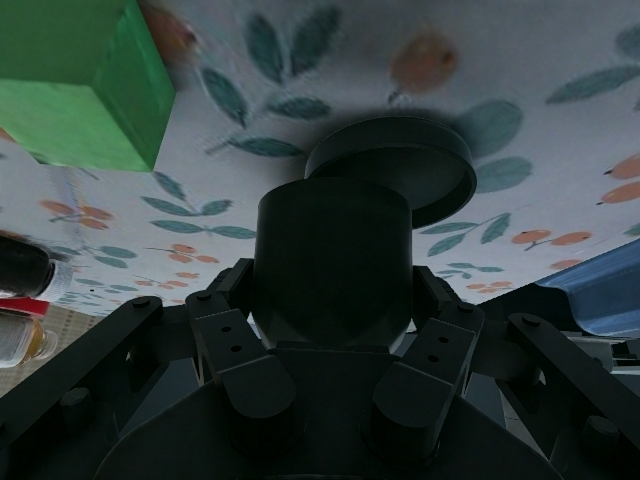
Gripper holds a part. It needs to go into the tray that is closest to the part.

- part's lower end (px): (333, 218)
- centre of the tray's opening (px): (385, 199)
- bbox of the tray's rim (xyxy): [306, 147, 472, 231]
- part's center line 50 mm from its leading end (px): (330, 317)
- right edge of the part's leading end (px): (411, 217)
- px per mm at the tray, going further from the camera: 1.0
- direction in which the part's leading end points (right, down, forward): [0.05, -0.93, 0.36]
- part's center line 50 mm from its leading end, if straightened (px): (331, 317)
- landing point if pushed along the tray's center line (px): (334, 202)
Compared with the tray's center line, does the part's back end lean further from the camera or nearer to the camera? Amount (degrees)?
further, 2°
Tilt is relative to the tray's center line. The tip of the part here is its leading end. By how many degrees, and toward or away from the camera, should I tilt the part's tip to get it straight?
2 degrees, away from the camera.
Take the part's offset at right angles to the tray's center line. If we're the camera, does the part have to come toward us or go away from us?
toward us
